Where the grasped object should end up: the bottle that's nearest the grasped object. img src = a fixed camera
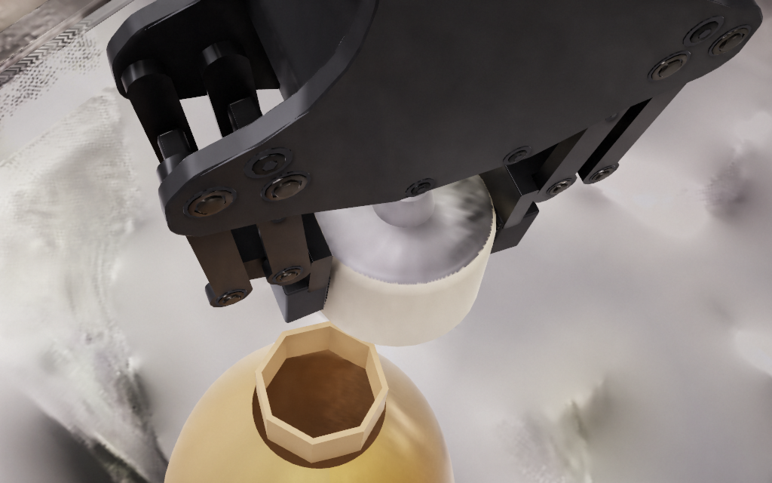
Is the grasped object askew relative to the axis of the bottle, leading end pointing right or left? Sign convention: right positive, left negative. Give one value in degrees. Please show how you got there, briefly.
Leading end at [392, 271]
20 mm back along its center line: [401, 217]
If it were straight, that would be at [402, 218]
The difference has a component of 1.2 px left
At about 5.17 px/mm, that's 1.2 / 5.17 = 0.2 mm
Its upper end leans asin(0.2 / 20) = 1° that way, so its leading end points right
Answer: 1
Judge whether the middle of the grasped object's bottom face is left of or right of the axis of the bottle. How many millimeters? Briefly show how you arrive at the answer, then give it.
Leading end at [392, 271], bottle at [321, 380]
Gap along the axis ≈ 32.1 mm
Pushed straight on, it lands at [379, 338]
Its miss has a component of 51.7 px right
Scale that way ≈ 4.19 px/mm
Offset = 51.7 / 4.19 = 12.3 mm
Answer: Right, 12.3 mm
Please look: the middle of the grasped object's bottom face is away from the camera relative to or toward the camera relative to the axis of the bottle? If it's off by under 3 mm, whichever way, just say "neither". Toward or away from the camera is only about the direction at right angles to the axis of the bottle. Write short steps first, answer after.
Leading end at [392, 271], bottle at [321, 380]
Gap along the axis ≈ 32.1 mm
Pushed straight on, it lands at [379, 338]
Its miss has a component of 48.7 px away from the camera
Scale that way ≈ 3.83 px/mm
Offset = 48.7 / 3.83 = 12.7 mm
Answer: Away
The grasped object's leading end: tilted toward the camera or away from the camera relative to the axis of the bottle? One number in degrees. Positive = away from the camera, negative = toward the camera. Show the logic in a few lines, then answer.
Leading end at [392, 271]
20 mm back along its center line: [401, 217]
If it were straight, that would be at [402, 218]
The difference has a component of 1.6 px away from the camera
At about 4.26 px/mm, that's 1.6 / 4.26 = 0.4 mm
Its upper end leans asin(0.4 / 20) = 1° that way, so its leading end points toward the camera
Answer: -1
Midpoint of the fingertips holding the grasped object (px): [387, 254]
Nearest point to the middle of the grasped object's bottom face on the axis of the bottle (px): [326, 316]
